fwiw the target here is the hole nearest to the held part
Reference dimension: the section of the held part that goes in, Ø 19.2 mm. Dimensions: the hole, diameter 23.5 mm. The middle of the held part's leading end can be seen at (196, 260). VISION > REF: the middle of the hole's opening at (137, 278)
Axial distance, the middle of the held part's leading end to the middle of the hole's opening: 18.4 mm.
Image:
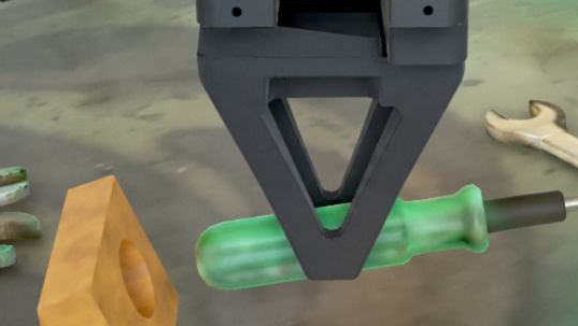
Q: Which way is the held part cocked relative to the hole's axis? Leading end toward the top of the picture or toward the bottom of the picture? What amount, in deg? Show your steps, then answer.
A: Leading end at (196, 260)
50 mm back along its center line: (369, 234)
If it were straight, that would be at (360, 207)
The difference has a component of 29.1 px toward the bottom of the picture
At about 3.54 px/mm, that's 29.1 / 3.54 = 8.2 mm
Its back end leans asin(8.2 / 50) = 9° that way, so its leading end points toward the top of the picture
=> Up, 9 deg

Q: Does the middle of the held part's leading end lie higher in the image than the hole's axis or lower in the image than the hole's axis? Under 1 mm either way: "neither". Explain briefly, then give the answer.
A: Leading end at (196, 260), hole at (137, 278)
Gap along the axis ≈ 18.4 mm
Pushed straight in, it lands at (137, 280)
Its miss has a component of 1.2 px toward the bottom of the picture
Scale that way ≈ 3.49 px/mm
Offset = 1.2 / 3.49 = 0.3 mm
=> neither

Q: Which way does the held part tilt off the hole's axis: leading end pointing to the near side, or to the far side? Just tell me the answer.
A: Near side

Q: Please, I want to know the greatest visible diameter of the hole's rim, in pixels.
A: 83 px

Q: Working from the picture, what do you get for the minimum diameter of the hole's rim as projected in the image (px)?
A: 26 px

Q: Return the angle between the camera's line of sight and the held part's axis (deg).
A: 82 deg

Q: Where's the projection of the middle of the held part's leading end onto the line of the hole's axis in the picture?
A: (196, 259)
